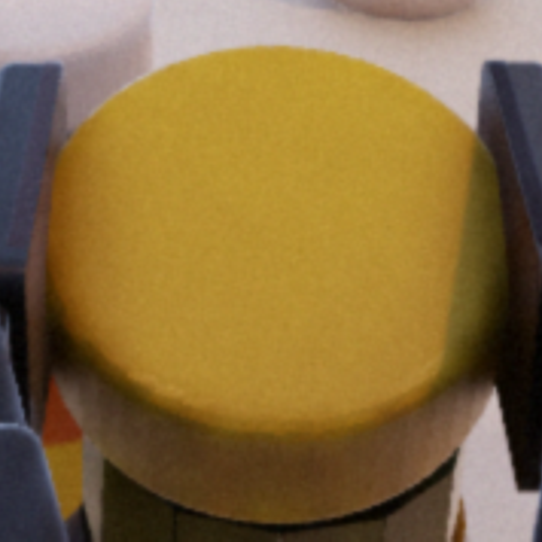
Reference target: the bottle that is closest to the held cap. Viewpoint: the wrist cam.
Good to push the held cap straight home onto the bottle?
No. Tilt the held cap's top 20° to the far side, pivoting on its leading end. Then guide it straight on.
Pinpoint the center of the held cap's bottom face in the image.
(272, 323)
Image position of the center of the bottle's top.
(276, 398)
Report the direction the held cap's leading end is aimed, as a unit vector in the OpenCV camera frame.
[0.00, 0.69, 0.72]
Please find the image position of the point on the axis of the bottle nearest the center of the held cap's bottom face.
(279, 325)
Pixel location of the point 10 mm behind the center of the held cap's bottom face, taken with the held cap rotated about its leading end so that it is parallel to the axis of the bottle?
(276, 232)
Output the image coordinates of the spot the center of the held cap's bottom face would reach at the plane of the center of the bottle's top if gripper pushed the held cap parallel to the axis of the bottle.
(269, 395)
